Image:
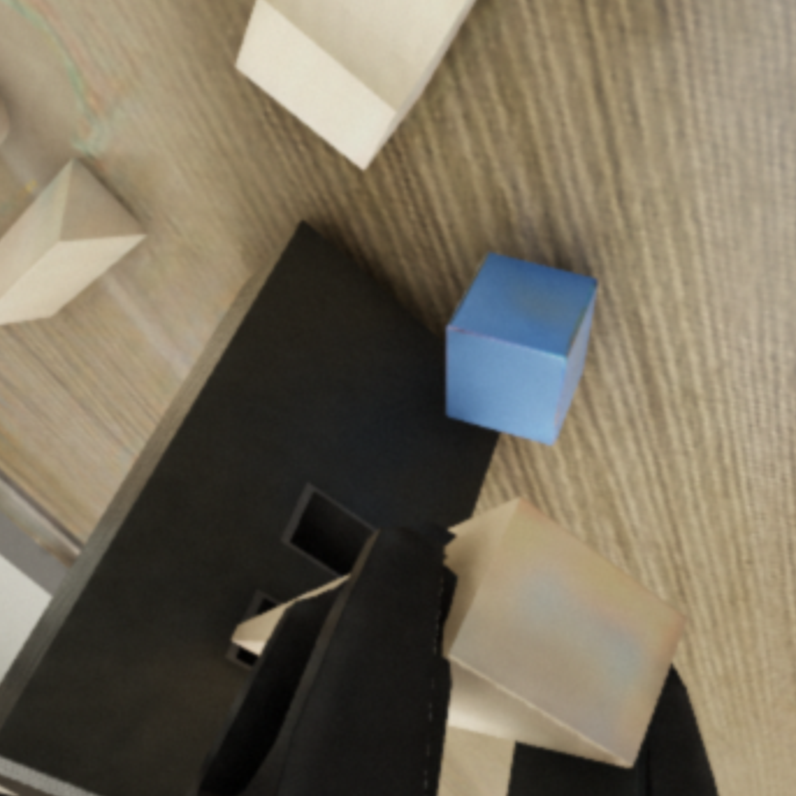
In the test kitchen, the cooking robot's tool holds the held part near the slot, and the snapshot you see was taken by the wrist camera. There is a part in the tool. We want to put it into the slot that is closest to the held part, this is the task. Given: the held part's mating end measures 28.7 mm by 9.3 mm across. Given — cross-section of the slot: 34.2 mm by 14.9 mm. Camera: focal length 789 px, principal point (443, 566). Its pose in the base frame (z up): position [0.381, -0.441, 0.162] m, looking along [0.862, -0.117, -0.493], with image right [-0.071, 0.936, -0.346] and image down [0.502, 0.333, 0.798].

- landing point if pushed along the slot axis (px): (282, 666)
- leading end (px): (293, 664)
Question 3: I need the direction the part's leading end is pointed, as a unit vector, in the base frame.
[0.83, -0.54, -0.13]
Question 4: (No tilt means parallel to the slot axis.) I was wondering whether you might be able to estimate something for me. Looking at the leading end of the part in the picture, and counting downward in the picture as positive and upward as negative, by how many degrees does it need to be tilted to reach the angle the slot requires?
+3°
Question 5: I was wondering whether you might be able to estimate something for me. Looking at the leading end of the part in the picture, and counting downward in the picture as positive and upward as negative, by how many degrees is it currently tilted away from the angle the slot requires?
-3°
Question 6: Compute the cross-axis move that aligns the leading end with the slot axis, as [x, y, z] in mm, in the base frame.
[3.8, 5.1, -4.6]
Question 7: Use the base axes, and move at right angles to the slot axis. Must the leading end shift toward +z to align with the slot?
no
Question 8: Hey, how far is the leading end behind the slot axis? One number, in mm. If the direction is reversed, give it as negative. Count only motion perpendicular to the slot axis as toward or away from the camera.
-7.8
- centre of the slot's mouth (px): (314, 663)
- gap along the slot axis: 4.9 mm
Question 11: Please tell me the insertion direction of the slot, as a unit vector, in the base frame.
[0.80, -0.60, 0.00]
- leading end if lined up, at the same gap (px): (326, 661)
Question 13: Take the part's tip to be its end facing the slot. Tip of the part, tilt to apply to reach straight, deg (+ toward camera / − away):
8°
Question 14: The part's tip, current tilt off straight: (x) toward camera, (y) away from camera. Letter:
y
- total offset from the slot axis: 7.9 mm
